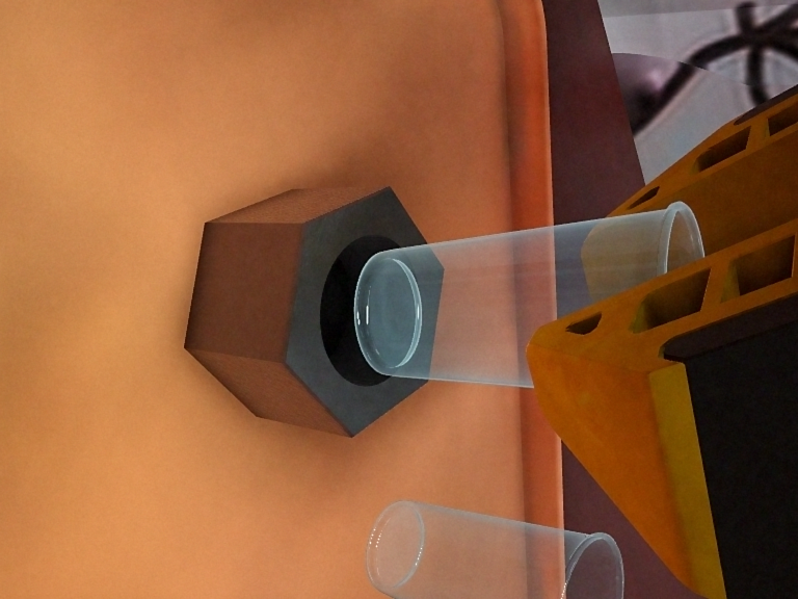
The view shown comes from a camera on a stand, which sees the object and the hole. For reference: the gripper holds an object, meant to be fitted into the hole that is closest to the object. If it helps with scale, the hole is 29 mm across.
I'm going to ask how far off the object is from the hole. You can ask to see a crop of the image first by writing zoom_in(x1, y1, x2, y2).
zoom_in(230, 10, 700, 480)
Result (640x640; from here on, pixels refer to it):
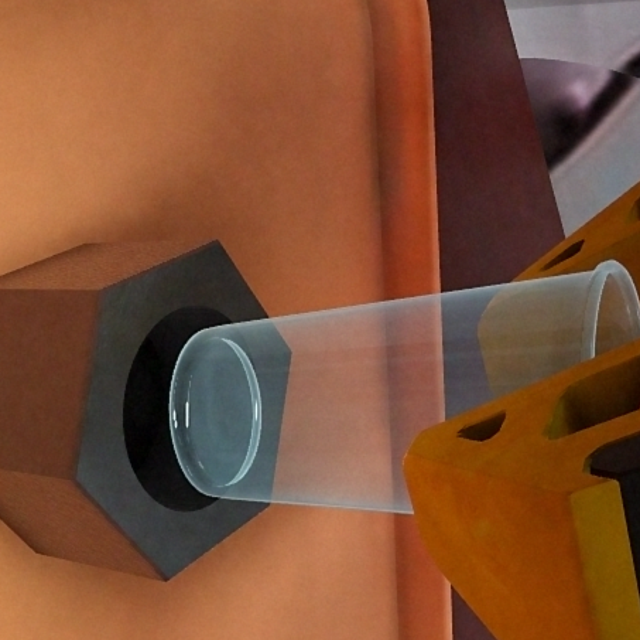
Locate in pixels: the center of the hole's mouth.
[195, 408]
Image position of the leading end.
[215, 412]
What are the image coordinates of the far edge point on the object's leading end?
[257, 417]
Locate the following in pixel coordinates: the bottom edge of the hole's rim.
[185, 512]
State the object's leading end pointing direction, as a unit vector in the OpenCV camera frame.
[-0.86, 0.04, 0.51]
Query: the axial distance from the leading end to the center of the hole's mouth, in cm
0.38 cm
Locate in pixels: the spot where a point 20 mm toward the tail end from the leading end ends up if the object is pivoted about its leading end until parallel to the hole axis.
[335, 423]
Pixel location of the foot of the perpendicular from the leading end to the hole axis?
[216, 410]
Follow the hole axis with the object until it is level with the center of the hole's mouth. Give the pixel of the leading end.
[194, 410]
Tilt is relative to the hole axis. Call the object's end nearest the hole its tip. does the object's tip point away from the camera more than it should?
no
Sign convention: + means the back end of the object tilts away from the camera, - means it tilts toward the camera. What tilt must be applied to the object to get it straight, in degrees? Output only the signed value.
-8
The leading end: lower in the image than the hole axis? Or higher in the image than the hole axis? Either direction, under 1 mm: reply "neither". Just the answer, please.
neither
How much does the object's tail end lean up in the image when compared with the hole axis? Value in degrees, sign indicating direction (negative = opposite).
6
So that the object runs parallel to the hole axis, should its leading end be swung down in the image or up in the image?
up
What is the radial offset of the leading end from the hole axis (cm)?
0.02 cm
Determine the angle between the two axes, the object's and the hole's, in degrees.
10°
